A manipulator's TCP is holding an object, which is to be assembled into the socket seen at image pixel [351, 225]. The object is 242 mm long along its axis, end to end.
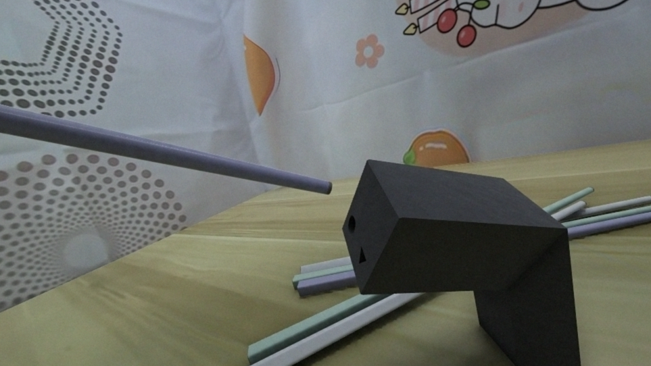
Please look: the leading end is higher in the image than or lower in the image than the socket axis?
Higher
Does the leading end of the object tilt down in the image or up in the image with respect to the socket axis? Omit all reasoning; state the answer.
Down
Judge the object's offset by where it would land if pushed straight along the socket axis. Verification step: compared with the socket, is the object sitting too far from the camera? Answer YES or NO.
NO
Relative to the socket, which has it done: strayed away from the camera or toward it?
toward
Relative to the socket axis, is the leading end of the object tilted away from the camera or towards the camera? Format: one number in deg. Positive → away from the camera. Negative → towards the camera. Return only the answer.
2
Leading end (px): [330, 188]
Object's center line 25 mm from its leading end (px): [243, 170]
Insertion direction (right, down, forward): [0.95, 0.11, 0.30]
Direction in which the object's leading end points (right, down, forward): [0.92, 0.21, 0.33]
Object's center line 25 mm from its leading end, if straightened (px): [242, 179]
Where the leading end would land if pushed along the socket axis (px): [357, 191]
